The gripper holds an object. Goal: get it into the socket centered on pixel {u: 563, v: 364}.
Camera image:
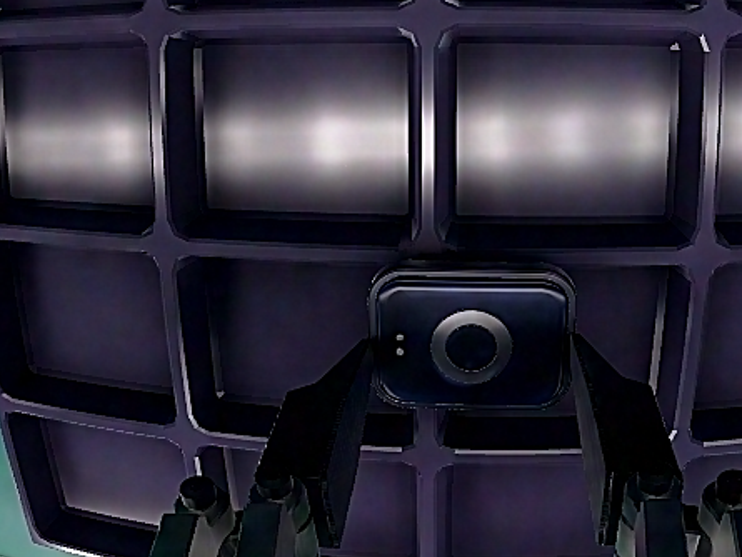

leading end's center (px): [471, 330]
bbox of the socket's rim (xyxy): [434, 263, 696, 451]
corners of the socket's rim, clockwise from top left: [435, 264], [696, 263], [673, 447], [434, 451]
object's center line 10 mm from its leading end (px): [471, 347]
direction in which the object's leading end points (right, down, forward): [0.07, -0.11, 0.99]
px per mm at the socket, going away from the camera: 3.3
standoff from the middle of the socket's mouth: 2.9 mm
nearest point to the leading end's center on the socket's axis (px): [564, 369]
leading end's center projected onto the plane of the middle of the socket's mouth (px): [471, 326]
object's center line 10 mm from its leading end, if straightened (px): [471, 346]
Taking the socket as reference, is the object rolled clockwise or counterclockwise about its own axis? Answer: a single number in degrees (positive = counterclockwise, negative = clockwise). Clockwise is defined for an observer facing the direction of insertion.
0
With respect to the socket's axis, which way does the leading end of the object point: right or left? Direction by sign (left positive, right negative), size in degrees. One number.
0
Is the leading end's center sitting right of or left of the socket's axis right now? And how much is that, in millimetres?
22.5 mm left
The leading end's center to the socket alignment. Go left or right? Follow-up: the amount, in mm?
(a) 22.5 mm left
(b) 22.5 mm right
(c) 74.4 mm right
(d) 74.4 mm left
b
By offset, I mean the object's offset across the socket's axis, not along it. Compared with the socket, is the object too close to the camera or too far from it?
Too close
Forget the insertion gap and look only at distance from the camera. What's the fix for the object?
Move it away from the camera.
